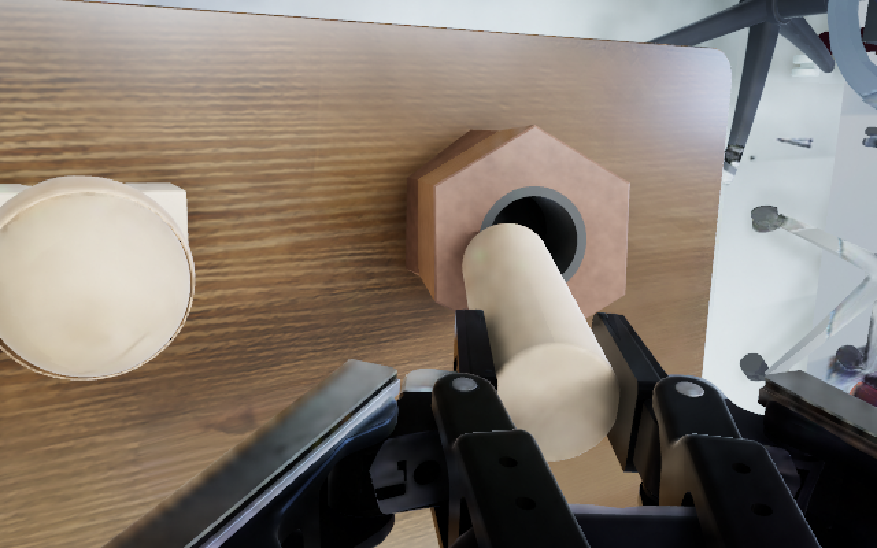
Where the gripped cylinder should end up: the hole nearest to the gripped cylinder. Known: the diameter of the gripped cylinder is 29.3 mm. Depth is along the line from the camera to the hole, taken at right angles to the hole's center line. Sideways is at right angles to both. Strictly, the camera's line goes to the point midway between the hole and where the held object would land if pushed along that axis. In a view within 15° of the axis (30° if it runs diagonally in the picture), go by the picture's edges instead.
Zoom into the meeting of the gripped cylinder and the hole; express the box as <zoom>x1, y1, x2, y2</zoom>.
<zoom>360, 70, 750, 460</zoom>
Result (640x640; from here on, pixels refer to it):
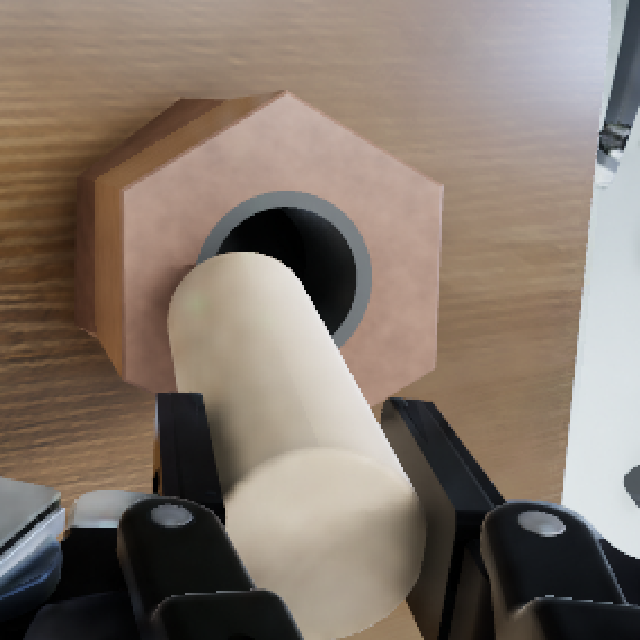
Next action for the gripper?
Tilt the gripped cylinder's tail end 12° up in the image, pivoting on its leading end. Shift the gripped cylinder 11.2 mm up in the image and 5.7 mm farther from the camera. Then slide it straight in.
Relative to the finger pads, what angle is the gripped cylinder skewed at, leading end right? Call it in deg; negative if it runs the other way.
0
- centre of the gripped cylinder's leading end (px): (238, 318)
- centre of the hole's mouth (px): (283, 282)
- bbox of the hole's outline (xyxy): [209, 206, 356, 356]
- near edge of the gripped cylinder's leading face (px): (177, 284)
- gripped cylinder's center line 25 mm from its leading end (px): (253, 363)
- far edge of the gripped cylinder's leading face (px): (297, 352)
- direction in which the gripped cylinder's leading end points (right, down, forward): [-0.02, -0.35, 0.94]
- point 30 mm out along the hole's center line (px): (327, 302)
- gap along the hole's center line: 4.3 mm
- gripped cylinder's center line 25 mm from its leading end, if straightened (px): (268, 339)
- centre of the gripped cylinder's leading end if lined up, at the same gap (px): (289, 284)
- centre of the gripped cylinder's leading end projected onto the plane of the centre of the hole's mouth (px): (233, 315)
